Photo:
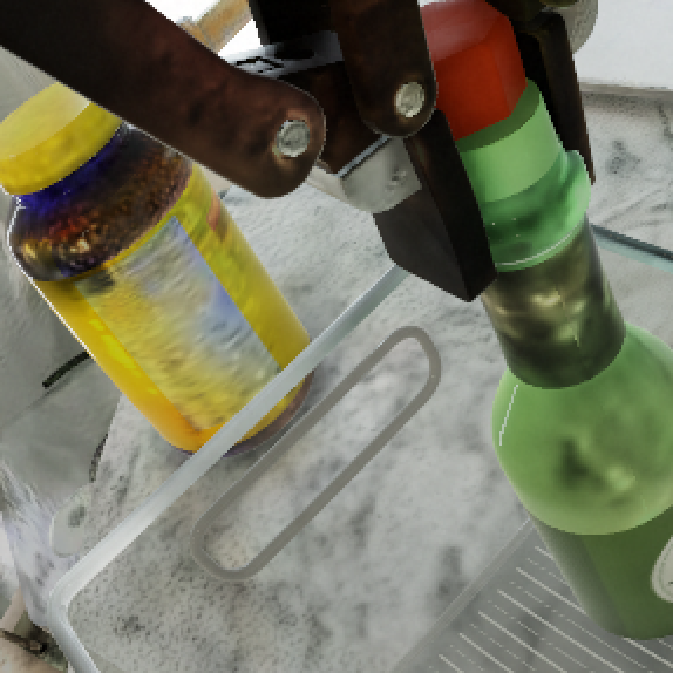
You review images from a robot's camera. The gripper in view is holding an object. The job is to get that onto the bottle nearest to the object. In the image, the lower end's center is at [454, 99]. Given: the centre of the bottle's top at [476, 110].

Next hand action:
Tilt the object's back end 4° left, pivoting on its lower end. Shift the object 2.7 mm right and 3.4 mm toward the camera. Then guide it straight on.
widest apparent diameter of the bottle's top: 133 px
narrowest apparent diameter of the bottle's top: 69 px
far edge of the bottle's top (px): [463, 80]
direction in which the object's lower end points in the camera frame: [0.26, 0.78, 0.57]
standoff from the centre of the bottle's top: 1.5 mm
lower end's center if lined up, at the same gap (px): [473, 103]
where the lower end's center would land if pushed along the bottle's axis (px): [456, 106]
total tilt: 4°
